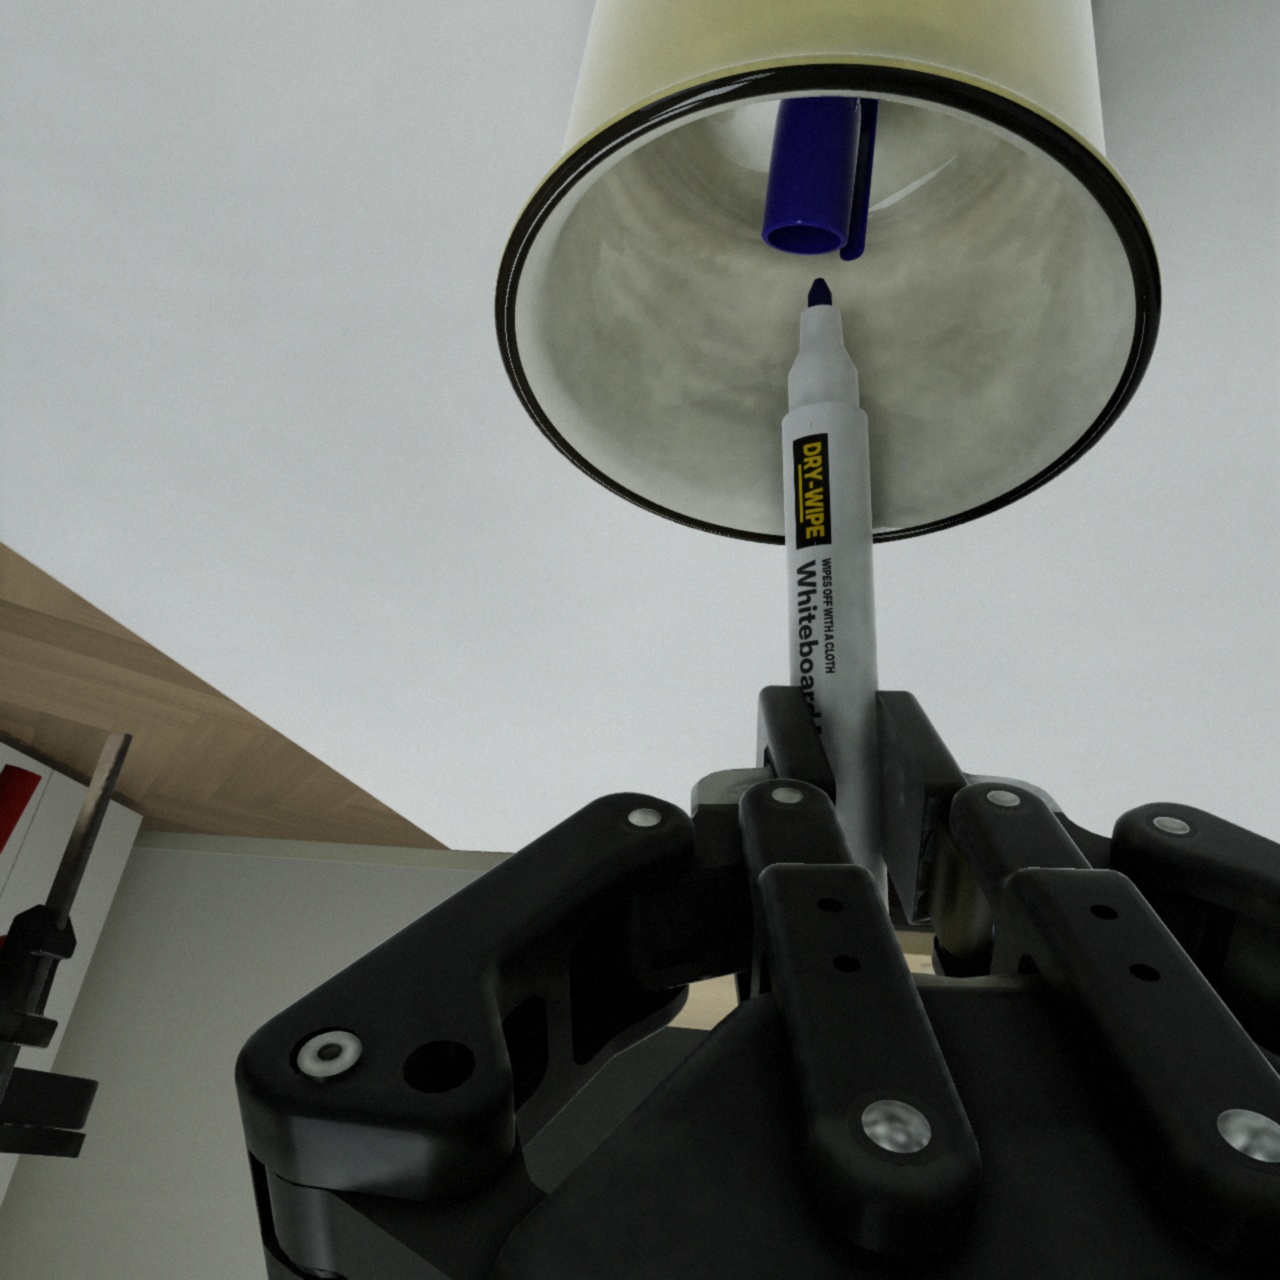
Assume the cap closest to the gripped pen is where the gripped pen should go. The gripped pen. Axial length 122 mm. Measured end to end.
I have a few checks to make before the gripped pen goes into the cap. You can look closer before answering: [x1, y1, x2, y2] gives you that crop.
[690, 210, 950, 470]
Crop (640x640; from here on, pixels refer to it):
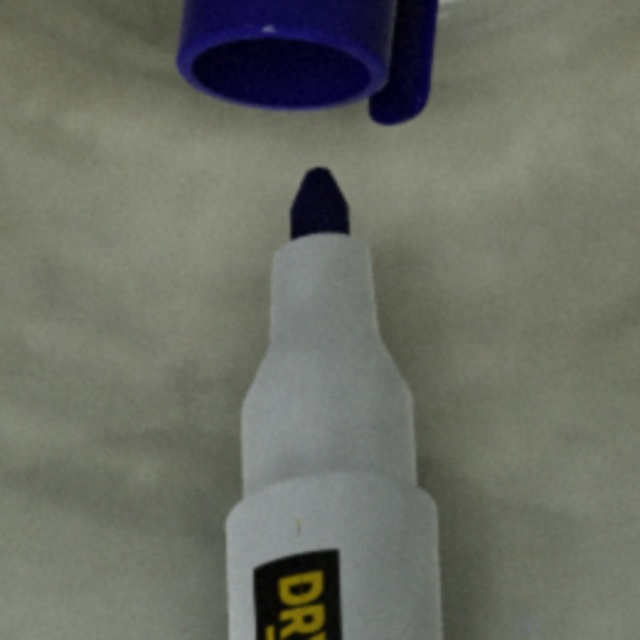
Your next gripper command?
Tilt the gripped pen's rear end 7.8 deg left and 13.5 deg away from the camera, pivoting on its leading end. Shift the gripped pen 4 mm left and 5 mm towards the camera. Then push it straight in.
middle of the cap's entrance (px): (280, 73)
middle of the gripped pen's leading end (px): (317, 168)
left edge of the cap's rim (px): (191, 67)
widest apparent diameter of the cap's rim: 180 px
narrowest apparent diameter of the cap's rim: 68 px
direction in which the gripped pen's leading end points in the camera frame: [0.01, -0.98, 0.22]
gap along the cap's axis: 5 mm
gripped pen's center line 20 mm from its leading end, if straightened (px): (286, 433)
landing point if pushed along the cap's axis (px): (325, 99)
